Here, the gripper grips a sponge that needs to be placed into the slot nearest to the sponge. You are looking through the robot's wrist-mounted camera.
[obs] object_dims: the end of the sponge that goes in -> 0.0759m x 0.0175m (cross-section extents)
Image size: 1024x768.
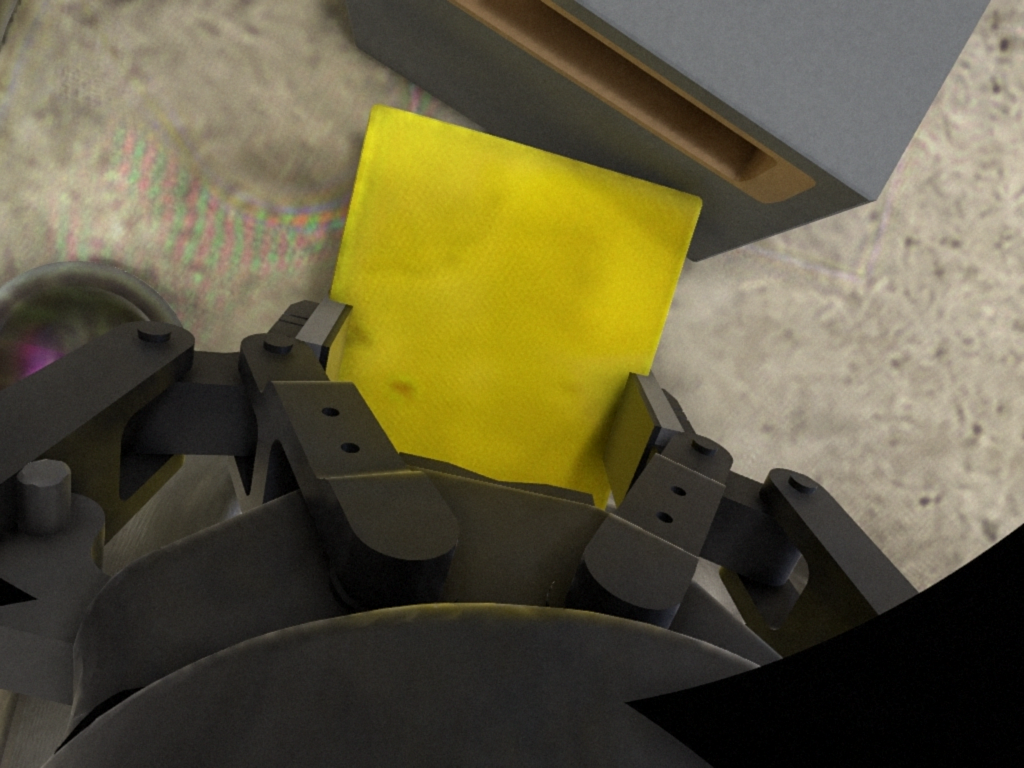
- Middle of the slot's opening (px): [598, 68]
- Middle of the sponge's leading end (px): [542, 152]
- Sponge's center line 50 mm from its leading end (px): [486, 363]
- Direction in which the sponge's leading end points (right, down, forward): [0.26, -0.93, -0.24]
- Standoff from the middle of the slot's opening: 12.5 mm
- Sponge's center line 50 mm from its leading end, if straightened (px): [429, 345]
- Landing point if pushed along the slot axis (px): [570, 104]

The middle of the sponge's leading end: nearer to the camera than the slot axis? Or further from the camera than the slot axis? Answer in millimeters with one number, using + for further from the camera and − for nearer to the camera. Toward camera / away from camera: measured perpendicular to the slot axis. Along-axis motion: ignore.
21.0

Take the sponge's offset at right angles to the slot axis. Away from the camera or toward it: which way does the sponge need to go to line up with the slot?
toward

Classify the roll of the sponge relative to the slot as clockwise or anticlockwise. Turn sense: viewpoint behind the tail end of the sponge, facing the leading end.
Clockwise

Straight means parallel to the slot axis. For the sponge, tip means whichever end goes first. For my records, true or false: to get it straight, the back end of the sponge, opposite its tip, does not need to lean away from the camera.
True

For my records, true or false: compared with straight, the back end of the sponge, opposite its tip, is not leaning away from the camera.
False

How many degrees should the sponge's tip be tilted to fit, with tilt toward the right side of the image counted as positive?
16.0°

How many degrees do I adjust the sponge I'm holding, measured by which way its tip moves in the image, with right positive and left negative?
16.0°
